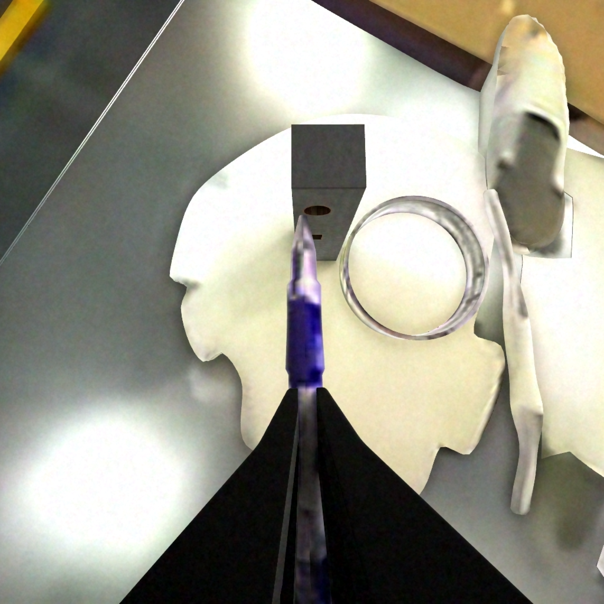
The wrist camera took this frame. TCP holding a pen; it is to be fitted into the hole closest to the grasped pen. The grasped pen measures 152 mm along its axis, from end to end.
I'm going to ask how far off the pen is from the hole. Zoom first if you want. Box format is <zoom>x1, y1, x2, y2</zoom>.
<zoom>220, 150, 380, 310</zoom>
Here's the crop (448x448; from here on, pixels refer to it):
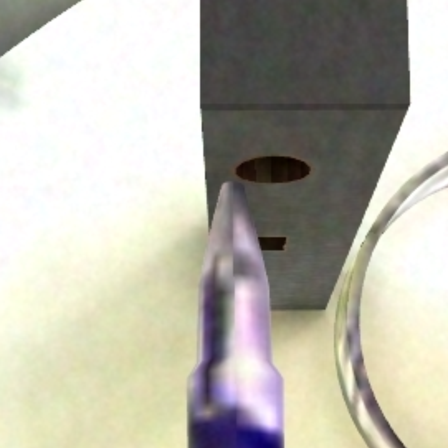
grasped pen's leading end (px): (232, 185)
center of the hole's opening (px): (272, 171)
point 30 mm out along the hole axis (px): (275, 389)
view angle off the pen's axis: 65°
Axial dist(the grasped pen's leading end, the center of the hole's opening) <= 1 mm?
no
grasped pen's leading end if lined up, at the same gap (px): (273, 195)
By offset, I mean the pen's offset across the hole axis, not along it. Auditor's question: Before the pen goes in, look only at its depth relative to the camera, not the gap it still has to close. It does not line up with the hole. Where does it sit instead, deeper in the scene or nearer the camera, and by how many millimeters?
Nearer the camera, 3.9 mm
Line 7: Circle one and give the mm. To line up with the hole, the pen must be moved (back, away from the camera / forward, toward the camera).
Back, away from the camera, 3.9 mm
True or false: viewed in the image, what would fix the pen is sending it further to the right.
True
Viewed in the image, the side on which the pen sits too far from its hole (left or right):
Left
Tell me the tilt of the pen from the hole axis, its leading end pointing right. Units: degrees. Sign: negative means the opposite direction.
-1
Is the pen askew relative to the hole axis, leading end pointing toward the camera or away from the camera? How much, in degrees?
away, 3°
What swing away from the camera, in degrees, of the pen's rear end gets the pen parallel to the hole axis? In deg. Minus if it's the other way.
3
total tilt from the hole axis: 3°
